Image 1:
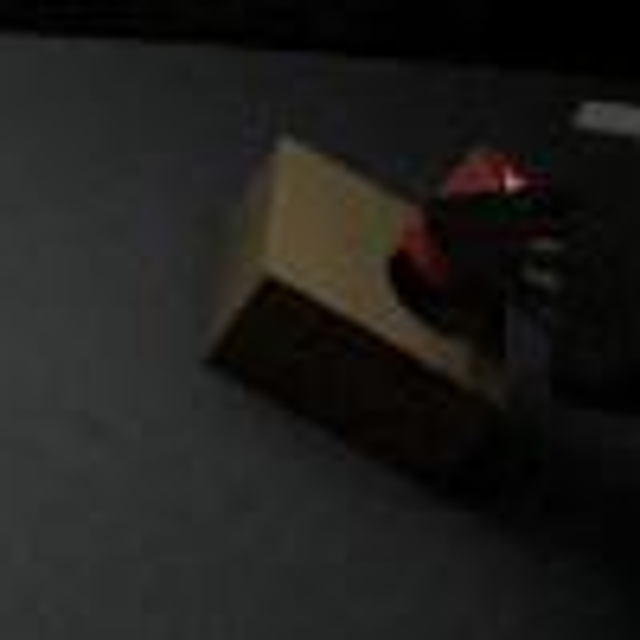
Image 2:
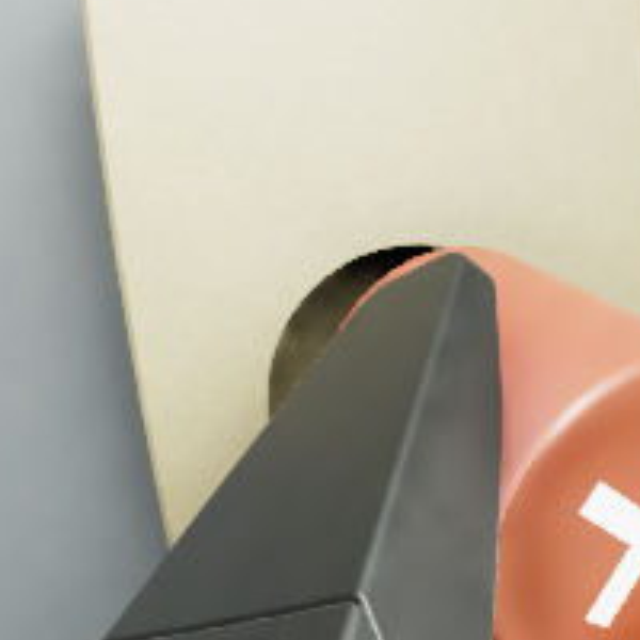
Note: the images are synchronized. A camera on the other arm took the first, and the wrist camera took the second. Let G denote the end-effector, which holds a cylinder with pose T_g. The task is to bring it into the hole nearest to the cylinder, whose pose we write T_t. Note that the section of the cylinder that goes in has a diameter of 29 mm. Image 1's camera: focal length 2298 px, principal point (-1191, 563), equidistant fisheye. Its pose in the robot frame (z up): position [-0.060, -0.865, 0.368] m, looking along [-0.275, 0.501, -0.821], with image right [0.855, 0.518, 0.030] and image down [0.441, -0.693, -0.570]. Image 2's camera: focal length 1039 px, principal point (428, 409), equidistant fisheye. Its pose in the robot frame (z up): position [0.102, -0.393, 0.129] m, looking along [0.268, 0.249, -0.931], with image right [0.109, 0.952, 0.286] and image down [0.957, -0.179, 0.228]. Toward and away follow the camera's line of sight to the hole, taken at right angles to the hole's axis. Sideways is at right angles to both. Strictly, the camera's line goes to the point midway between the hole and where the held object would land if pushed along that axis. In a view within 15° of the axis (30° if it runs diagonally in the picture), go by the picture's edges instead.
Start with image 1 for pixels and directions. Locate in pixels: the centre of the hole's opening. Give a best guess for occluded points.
(434, 293)
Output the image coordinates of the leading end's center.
(440, 272)
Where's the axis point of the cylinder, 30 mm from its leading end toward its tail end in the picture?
(513, 191)
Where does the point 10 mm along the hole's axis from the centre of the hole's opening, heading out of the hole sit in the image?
(453, 267)
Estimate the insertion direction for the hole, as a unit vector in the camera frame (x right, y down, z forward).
[-0.03, 0.57, 0.82]
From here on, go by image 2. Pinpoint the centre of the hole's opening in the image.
(416, 395)
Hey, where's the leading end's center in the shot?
(447, 388)
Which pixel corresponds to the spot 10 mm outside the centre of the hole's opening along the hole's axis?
(445, 418)
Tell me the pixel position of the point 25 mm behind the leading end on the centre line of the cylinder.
(601, 495)
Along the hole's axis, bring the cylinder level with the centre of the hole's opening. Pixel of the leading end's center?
(431, 377)
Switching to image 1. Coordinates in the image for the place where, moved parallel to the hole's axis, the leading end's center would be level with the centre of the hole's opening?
(429, 286)
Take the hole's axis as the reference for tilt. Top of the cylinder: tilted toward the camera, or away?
Away
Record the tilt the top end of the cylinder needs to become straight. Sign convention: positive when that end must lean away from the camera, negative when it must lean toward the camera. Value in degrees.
-14°
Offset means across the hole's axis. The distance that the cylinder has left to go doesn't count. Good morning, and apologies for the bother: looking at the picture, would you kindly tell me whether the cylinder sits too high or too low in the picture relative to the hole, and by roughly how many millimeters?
Too high, by 2 mm
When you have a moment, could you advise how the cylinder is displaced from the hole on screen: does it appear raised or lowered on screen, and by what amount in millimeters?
Raised, 2 mm
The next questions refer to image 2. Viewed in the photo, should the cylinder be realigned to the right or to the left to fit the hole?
Left
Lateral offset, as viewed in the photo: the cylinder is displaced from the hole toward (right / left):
Right
